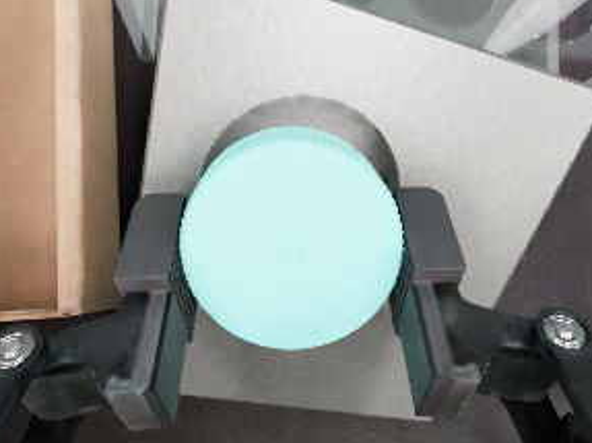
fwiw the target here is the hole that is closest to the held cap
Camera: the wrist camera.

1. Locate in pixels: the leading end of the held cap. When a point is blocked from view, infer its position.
[291, 230]

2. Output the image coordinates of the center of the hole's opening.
[301, 201]

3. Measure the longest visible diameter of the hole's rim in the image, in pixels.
203

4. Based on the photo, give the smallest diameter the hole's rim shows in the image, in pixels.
189

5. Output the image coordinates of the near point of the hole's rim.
[274, 99]

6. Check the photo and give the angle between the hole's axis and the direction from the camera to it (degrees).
22.4

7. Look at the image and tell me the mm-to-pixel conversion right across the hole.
5.0

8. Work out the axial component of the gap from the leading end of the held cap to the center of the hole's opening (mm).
12

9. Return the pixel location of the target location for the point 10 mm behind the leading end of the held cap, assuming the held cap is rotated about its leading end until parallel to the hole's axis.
[298, 256]

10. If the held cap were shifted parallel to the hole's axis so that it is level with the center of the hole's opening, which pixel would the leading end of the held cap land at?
[285, 204]

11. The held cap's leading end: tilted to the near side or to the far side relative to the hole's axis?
Far side

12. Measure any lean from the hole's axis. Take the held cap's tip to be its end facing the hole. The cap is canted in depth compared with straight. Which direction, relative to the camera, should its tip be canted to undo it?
Toward the camera

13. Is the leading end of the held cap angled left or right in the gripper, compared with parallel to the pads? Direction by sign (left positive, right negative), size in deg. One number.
+0.6
